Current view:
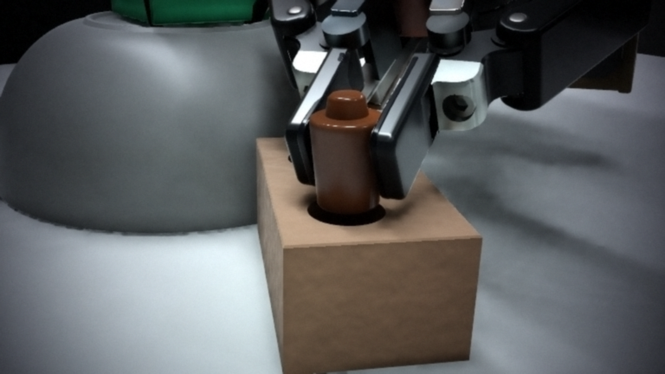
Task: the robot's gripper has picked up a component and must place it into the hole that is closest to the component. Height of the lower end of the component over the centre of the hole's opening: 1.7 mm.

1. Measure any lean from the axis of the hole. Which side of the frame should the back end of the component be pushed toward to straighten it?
Right
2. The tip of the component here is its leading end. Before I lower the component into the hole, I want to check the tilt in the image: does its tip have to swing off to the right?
No
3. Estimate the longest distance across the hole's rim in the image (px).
78 px
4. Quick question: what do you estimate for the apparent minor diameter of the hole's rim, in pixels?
30 px
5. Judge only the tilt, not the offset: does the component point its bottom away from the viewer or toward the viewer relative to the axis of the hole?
Away
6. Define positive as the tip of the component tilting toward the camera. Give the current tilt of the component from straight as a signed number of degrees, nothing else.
-2
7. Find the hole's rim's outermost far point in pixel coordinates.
(347, 196)
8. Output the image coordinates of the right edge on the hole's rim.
(385, 211)
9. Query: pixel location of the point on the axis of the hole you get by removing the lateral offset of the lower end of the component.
(346, 204)
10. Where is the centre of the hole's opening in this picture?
(346, 210)
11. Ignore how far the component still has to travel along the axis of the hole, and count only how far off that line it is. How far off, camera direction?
2 mm too far from the camera.
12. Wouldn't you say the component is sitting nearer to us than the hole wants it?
No
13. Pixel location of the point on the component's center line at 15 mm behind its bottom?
(347, 149)
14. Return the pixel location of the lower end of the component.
(348, 201)
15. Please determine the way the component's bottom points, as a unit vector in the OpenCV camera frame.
[0.03, 0.93, 0.37]
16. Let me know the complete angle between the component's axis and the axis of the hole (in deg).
3 deg
